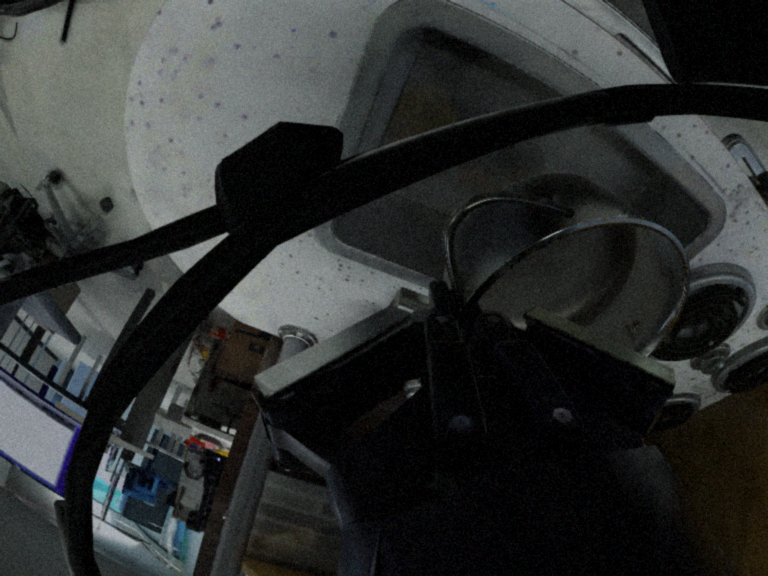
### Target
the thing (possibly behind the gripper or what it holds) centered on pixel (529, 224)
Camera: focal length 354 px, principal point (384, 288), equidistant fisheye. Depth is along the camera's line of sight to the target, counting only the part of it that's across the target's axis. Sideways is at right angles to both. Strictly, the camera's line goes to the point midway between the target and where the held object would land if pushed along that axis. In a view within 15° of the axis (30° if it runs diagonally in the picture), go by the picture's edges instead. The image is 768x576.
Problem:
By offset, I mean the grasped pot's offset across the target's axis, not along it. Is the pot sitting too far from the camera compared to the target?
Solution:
Yes

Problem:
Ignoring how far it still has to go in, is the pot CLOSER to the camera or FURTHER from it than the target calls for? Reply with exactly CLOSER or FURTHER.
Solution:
FURTHER

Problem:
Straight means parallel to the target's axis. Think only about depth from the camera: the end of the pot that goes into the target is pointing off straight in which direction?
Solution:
Away from the camera

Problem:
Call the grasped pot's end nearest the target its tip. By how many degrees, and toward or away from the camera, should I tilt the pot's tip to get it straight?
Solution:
5.4 degrees, toward the camera.

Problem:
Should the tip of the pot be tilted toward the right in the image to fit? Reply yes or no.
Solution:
yes

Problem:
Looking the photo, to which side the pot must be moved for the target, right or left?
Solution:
Left

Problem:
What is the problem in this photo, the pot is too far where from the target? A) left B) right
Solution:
B

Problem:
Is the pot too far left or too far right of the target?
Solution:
right
